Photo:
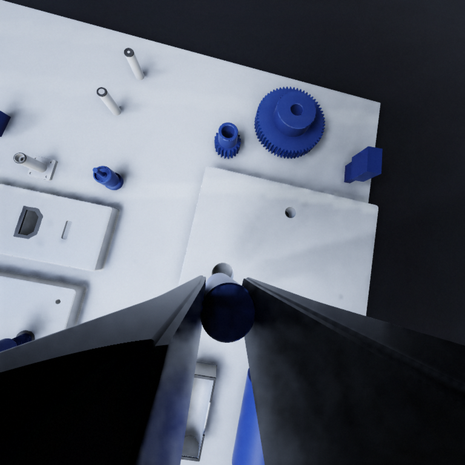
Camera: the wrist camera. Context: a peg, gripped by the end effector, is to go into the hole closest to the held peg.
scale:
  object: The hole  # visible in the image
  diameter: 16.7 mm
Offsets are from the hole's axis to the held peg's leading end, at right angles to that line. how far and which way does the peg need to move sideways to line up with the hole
2.7 mm right
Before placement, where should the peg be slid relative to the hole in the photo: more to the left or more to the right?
It should be slid more to the right.
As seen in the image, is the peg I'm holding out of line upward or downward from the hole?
downward
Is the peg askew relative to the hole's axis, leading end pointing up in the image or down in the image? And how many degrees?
5° down
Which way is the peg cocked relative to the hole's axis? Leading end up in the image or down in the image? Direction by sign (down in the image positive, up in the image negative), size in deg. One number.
5
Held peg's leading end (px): (219, 287)
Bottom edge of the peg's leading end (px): (219, 302)
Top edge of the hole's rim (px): (223, 262)
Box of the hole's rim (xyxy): [211, 262, 233, 285]
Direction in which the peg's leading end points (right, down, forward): [-0.13, 0.18, 0.97]
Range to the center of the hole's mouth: 13.0 cm
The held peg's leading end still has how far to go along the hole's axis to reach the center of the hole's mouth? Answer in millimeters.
Hard to tell from nearly end-on: roughly 26 to 40 mm. A look from the side would settle it.
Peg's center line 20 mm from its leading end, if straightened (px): (219, 297)
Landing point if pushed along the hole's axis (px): (219, 277)
